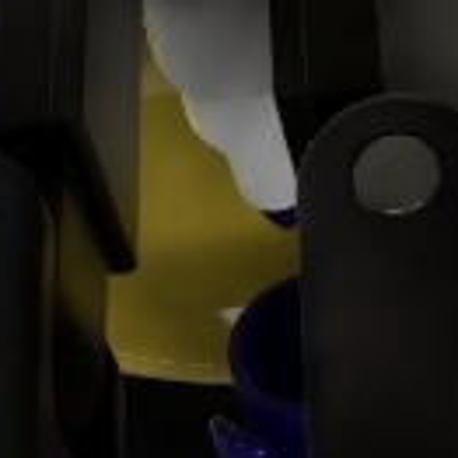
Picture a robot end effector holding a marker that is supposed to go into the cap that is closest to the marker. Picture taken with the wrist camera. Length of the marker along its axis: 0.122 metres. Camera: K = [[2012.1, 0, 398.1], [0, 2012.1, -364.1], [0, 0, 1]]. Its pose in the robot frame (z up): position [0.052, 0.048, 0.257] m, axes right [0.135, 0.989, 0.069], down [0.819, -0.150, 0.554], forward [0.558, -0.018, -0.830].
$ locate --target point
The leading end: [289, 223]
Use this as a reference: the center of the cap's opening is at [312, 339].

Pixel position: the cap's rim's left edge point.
[241, 359]

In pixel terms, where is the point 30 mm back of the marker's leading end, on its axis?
[238, 15]

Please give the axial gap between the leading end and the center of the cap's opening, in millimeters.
8 mm

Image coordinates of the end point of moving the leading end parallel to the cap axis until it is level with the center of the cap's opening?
[302, 278]

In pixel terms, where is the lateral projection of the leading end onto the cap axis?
[298, 284]

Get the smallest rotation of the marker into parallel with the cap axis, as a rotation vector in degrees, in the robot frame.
[0, -7, 1]

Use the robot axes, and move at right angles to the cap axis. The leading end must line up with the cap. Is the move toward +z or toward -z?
+z

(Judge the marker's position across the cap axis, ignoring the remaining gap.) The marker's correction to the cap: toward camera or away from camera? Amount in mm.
Toward camera, 7 mm.

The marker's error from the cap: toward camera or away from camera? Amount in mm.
Away from camera, 7 mm.

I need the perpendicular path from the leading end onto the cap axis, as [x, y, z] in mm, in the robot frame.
[-0.2, 0.7, 7.0]

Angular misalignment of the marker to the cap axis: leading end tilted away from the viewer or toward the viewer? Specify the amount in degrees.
away, 7.5 degrees

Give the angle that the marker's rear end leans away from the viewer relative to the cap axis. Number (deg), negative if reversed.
-7.5

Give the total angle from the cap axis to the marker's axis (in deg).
7.5 degrees
